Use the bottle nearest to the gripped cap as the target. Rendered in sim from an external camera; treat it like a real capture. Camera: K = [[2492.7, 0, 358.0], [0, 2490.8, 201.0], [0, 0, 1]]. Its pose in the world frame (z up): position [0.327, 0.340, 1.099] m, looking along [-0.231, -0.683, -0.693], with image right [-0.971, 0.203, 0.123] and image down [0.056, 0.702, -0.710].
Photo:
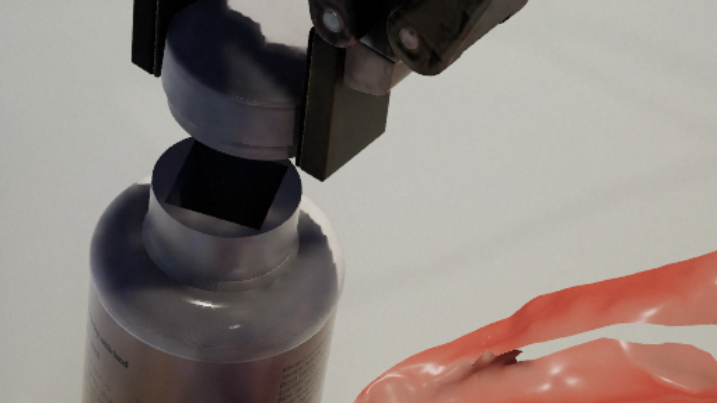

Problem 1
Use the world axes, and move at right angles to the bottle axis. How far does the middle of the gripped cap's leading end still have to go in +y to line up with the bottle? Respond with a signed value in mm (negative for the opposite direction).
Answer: 5.2
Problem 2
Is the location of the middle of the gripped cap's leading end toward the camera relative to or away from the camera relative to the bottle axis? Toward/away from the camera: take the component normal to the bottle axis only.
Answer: away
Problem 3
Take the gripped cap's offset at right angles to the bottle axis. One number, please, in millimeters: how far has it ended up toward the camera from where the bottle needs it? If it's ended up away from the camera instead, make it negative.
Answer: -6.2 mm
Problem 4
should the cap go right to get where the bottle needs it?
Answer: no
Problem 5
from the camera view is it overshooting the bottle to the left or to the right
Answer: to the right
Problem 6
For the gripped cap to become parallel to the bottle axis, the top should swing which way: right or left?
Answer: left
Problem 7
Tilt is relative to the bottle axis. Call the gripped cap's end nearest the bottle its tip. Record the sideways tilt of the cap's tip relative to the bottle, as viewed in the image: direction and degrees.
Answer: Left, 2°
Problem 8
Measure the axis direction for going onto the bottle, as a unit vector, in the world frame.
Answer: [0.00, 0.00, -1.00]
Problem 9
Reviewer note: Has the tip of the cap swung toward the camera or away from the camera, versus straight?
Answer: The tip has swung 4° toward the camera.
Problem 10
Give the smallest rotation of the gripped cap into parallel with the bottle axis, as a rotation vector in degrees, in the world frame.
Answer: [-3, 3, 0]
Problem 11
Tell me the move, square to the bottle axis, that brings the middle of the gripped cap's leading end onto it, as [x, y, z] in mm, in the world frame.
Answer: [4.9, 5.2, 0.0]
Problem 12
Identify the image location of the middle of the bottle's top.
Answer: [227, 183]
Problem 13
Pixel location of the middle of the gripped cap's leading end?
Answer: [253, 103]
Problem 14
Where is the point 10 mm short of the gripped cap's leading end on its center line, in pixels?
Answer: [260, 65]
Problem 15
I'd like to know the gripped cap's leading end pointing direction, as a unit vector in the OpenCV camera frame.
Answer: [-0.17, 0.75, 0.64]
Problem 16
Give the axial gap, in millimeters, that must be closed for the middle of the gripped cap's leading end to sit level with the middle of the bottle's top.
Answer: 17.8 mm
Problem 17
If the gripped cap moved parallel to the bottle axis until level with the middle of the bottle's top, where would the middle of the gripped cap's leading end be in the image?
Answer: [245, 165]
